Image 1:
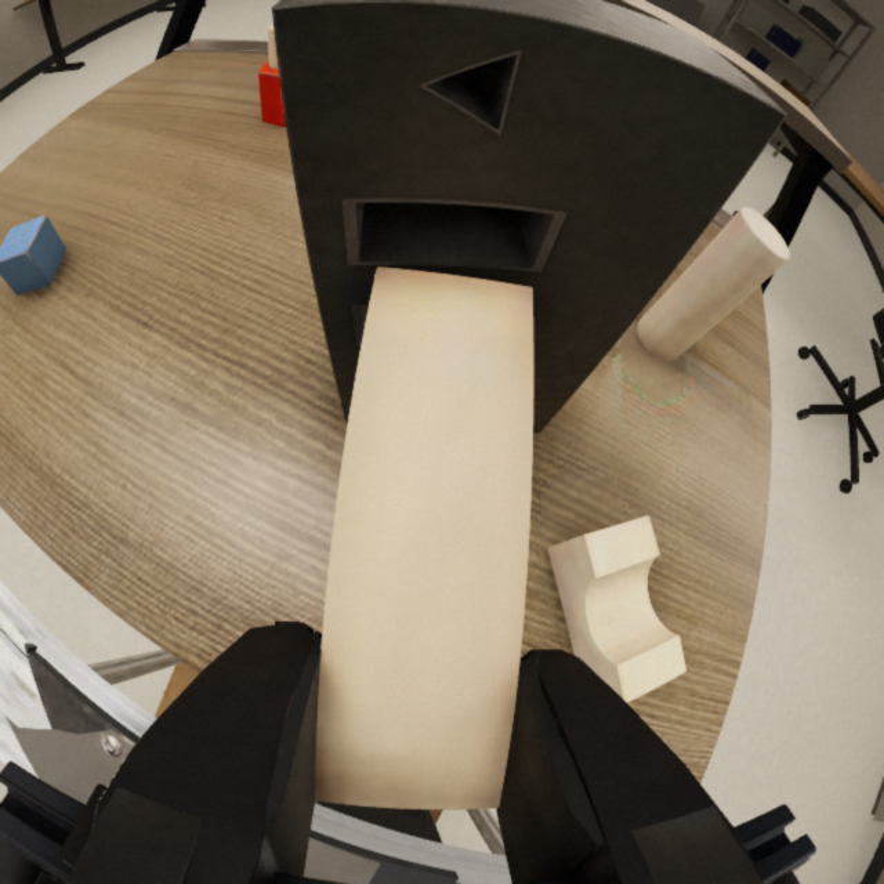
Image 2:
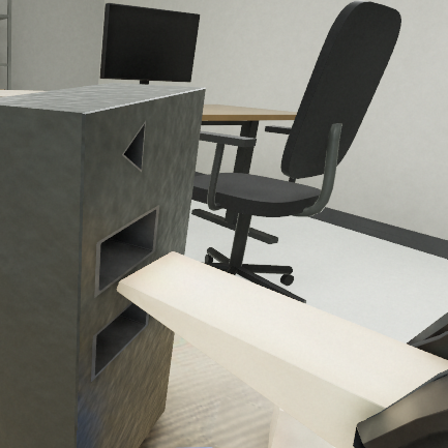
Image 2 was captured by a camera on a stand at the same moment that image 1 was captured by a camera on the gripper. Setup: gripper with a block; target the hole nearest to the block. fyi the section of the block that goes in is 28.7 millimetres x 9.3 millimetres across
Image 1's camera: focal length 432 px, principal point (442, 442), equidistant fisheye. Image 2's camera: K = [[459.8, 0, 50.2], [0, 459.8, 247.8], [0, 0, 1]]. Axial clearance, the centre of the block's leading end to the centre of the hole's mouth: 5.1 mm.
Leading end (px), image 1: (455, 277)
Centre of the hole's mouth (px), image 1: (453, 235)
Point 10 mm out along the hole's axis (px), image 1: (457, 275)
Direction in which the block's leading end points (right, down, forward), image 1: [0.09, -0.97, 0.21]
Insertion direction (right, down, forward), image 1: [-0.06, -0.94, 0.34]
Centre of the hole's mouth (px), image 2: (129, 247)
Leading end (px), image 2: (144, 268)
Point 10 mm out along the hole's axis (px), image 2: (160, 255)
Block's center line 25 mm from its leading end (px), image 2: (221, 310)
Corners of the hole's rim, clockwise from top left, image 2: (100, 242), (156, 208), (152, 251), (98, 292)
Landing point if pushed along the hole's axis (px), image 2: (129, 264)
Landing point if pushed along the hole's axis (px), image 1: (453, 257)
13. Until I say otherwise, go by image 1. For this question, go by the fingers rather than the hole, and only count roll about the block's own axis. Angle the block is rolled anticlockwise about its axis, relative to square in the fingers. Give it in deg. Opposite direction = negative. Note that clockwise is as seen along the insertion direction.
0
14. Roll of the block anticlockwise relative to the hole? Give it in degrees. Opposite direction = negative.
-1
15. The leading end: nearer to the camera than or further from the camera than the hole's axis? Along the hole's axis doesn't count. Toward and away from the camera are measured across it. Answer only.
Further
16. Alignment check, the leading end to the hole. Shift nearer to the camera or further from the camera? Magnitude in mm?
6.0 mm nearer
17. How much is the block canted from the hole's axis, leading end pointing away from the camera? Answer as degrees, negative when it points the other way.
-7
